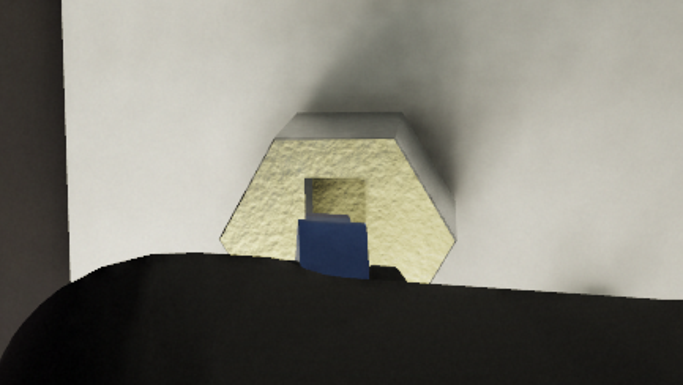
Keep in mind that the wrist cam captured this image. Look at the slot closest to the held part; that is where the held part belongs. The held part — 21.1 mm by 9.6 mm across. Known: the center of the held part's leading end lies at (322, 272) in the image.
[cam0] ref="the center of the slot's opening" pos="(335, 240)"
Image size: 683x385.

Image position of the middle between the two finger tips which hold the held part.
(324, 290)

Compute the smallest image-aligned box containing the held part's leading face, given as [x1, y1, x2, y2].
[296, 212, 349, 330]

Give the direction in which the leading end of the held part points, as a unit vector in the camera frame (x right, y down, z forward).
[0.02, -0.25, 0.97]

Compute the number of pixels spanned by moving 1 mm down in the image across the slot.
5.7

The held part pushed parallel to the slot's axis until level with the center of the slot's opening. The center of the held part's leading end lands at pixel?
(336, 237)

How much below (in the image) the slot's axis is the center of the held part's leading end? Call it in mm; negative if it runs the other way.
-1

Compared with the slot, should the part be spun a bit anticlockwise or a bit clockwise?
anticlockwise

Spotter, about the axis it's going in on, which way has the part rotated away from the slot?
Clockwise

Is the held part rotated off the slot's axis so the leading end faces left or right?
left

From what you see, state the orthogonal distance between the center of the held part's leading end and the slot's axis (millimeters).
1 mm
